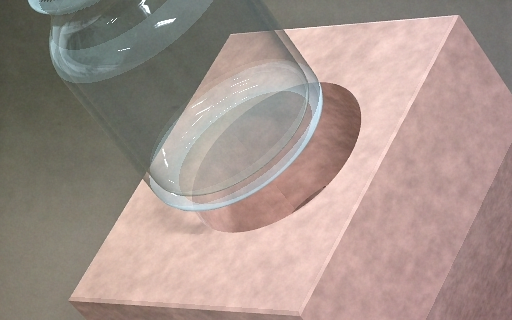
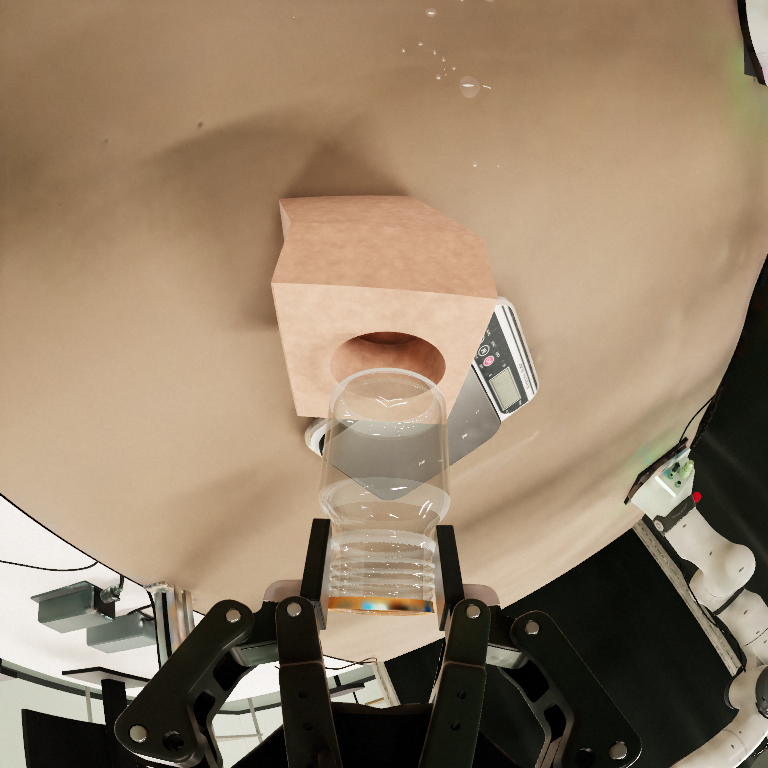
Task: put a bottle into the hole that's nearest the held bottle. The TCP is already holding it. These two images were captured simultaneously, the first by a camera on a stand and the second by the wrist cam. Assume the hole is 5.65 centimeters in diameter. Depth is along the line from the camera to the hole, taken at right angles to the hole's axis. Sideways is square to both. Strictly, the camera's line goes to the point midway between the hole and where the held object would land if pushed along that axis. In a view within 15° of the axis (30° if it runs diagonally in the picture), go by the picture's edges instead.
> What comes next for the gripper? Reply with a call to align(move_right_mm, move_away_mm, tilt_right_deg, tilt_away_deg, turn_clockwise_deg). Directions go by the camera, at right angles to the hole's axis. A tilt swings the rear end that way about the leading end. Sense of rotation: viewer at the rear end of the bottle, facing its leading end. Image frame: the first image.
align(5.1, 4.9, -1, -3, 0)
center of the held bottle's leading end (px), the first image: (244, 146)
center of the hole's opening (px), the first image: (275, 155)
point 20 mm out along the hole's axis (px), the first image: (237, 108)
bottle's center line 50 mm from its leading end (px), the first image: (146, 16)
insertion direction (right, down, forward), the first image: [0.53, 0.65, 0.55]
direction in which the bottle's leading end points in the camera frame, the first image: [0.52, 0.68, 0.51]
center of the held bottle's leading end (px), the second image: (388, 398)
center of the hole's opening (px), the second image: (387, 369)
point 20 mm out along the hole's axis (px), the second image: (386, 405)
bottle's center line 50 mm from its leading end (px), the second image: (384, 496)
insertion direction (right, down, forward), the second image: [0.02, -0.83, 0.55]
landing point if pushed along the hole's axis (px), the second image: (388, 378)
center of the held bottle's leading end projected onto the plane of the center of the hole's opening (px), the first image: (267, 174)
